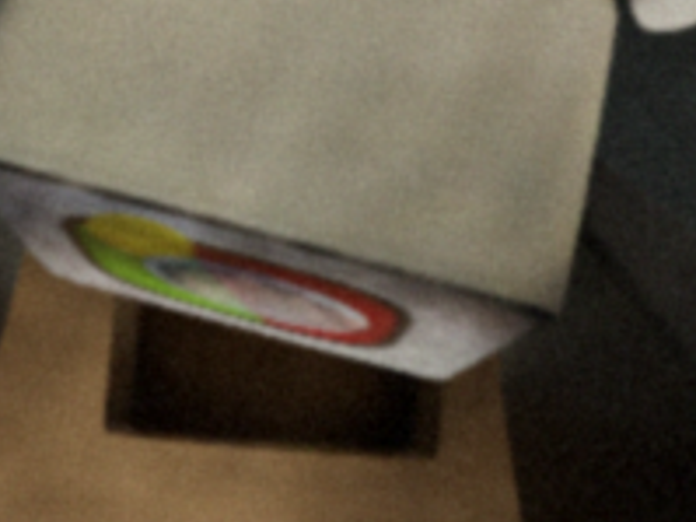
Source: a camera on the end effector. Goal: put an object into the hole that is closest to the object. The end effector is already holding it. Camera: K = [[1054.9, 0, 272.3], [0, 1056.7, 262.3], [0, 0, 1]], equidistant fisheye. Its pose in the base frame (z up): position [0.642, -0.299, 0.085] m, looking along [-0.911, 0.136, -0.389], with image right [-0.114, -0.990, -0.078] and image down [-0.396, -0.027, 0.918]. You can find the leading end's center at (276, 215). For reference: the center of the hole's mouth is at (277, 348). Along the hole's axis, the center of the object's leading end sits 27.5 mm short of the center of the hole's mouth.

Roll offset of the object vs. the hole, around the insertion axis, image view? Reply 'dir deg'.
cw 11.0
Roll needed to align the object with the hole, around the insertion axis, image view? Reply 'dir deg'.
ccw 11.0
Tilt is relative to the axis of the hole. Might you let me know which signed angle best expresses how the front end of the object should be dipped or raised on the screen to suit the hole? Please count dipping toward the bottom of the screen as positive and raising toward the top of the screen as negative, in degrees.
-4.7°
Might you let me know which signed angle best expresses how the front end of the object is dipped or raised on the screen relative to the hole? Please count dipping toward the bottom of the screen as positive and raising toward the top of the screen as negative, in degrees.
+4.7°
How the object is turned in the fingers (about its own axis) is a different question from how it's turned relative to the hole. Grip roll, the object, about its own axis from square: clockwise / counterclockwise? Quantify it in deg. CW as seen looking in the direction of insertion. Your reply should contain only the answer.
9.9 degrees clockwise
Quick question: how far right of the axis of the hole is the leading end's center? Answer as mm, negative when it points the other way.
-0.2
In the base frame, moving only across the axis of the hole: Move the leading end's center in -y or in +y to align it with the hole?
-y
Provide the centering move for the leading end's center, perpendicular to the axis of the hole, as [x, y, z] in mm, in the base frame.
[-3.0, -0.7, 10.3]
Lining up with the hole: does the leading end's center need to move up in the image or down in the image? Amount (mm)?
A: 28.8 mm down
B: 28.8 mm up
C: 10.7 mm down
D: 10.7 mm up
C
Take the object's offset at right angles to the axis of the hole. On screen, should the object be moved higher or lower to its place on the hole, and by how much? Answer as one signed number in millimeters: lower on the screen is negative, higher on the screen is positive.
-10.7 mm
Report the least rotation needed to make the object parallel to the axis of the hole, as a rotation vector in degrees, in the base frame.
[-1, -5, 0]
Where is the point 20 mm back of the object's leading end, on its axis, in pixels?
(278, 144)
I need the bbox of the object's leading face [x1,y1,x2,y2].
[50, 59, 495, 384]
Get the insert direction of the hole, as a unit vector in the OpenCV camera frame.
[0.00, 0.13, 0.99]
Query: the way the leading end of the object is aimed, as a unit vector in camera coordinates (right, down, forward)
[-0.01, 0.21, 0.98]
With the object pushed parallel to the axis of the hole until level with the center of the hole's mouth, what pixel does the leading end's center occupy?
(276, 256)
